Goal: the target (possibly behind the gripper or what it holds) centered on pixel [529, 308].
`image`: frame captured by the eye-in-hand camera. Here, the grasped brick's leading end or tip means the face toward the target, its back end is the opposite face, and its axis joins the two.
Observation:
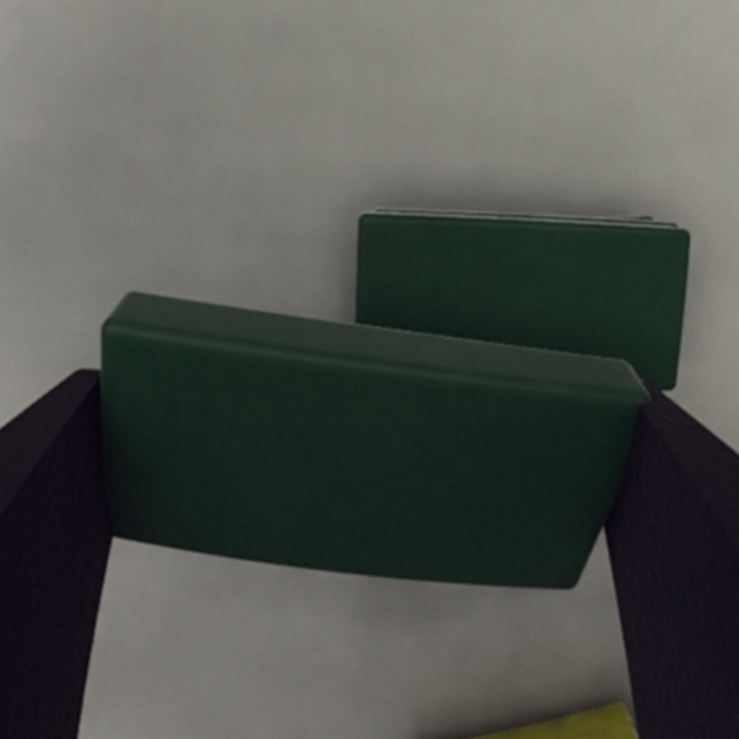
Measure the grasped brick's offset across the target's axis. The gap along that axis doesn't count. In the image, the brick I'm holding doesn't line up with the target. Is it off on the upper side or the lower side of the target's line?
lower

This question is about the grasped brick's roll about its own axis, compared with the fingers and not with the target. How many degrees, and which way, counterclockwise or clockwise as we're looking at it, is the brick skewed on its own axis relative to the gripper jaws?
7 degrees clockwise

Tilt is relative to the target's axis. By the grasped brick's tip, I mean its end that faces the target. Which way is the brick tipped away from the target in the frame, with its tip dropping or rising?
rising

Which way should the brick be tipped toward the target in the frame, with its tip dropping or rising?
dropping

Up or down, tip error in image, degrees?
Up 14°

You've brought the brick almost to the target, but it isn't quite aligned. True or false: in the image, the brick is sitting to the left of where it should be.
True

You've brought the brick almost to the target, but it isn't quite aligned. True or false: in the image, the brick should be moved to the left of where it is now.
False

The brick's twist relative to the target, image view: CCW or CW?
CW

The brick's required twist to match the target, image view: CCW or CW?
CCW
